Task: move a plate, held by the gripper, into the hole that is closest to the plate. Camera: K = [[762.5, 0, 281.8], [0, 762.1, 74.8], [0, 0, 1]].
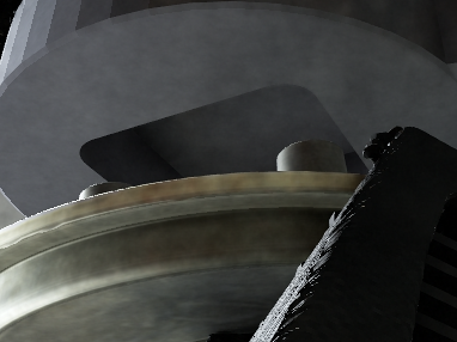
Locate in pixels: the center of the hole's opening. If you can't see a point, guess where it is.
(240, 178)
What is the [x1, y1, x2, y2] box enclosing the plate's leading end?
[67, 131, 379, 282]
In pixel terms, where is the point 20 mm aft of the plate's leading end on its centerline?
(245, 314)
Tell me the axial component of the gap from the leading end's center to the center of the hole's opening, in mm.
13.4 mm
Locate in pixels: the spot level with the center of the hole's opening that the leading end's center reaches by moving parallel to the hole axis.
(241, 163)
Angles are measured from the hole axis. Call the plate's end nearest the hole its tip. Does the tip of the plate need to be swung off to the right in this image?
Yes.
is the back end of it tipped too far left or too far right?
right
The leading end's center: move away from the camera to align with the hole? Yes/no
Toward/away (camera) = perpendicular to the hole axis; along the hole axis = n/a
yes
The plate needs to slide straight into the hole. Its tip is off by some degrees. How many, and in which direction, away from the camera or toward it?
3 degrees, toward the camera.
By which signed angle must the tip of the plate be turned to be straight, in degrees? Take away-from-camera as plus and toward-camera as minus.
+3°
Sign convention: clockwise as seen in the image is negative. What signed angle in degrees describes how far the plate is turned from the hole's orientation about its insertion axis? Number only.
-11
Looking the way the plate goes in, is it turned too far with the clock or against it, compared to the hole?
With it
